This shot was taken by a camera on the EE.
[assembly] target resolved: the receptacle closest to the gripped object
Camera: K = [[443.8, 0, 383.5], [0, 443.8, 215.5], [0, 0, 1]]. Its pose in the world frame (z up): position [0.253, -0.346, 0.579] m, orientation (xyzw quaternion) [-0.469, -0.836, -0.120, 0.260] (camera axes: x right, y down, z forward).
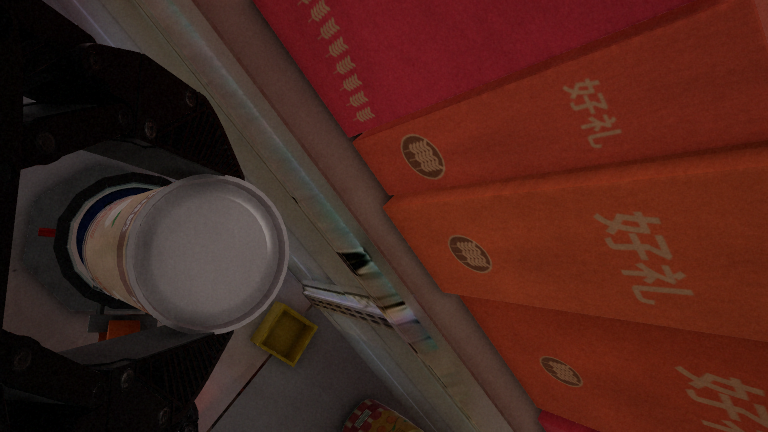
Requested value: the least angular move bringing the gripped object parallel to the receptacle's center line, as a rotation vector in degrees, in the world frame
[7, 4, 0]
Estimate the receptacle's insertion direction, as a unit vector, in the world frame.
[0.00, 0.00, -1.00]
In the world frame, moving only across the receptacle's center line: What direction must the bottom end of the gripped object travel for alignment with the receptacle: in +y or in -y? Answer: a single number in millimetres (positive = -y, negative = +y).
5.6
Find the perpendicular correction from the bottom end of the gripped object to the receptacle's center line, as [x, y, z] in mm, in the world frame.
[-1.8, -5.6, 0.0]
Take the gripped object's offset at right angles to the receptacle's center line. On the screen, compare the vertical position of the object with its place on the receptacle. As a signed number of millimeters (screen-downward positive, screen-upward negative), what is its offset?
+4.4 mm
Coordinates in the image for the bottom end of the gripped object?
(147, 248)
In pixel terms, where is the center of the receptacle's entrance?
(138, 240)
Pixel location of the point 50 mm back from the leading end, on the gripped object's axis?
(173, 250)
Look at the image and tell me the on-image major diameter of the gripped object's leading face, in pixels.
120 px
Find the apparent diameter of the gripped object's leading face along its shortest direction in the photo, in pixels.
108 px
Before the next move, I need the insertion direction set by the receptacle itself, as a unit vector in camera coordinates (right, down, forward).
[-0.55, 0.04, 0.84]
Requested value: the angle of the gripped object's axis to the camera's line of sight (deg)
13°
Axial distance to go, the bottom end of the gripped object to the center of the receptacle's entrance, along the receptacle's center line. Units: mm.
Can't tell exactly from nearly end-on: about 0 to 22 mm. A side view would settle it.
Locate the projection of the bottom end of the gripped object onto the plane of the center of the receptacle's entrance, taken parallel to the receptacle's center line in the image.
(146, 248)
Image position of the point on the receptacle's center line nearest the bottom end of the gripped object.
(139, 240)
